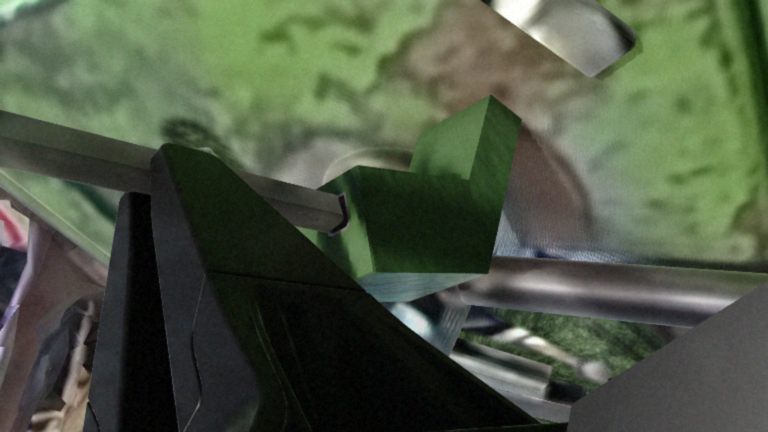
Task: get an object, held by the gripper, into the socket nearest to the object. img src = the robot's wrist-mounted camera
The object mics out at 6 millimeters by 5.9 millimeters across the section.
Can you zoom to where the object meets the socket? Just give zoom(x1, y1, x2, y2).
zoom(260, 140, 400, 280)
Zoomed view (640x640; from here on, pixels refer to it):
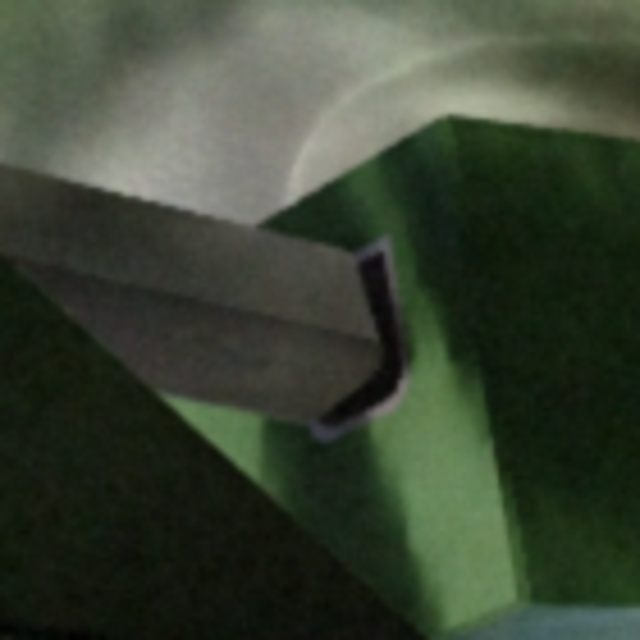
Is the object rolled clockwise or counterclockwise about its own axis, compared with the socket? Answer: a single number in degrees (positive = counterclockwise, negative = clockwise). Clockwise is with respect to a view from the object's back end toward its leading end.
+14
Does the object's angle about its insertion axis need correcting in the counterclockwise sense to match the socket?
No.
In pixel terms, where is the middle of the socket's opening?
(349, 343)
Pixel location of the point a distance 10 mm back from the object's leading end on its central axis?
(165, 307)
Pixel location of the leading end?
(338, 346)
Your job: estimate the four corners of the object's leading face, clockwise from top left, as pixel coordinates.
(279, 325), (365, 254), (400, 367), (312, 437)
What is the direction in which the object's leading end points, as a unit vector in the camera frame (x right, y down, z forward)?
[0.68, 0.16, 0.71]
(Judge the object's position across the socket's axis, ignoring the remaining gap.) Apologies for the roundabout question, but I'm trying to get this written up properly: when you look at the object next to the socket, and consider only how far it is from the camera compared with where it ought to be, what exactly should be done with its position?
Move it farther from the camera
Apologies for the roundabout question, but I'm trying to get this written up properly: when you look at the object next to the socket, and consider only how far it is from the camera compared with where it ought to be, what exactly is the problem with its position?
It's too close to the camera
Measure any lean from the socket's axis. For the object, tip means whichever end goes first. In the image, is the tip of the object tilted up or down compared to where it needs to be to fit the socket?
down
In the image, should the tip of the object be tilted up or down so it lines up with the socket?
up
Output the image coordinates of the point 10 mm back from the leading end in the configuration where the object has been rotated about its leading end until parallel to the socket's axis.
(150, 332)
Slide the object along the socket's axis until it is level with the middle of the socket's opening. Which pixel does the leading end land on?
(373, 348)
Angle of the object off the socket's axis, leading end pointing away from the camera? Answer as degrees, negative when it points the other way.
+5
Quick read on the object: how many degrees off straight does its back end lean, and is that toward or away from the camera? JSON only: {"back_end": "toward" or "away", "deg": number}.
{"back_end": "toward", "deg": 5}
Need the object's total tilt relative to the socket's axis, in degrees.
8
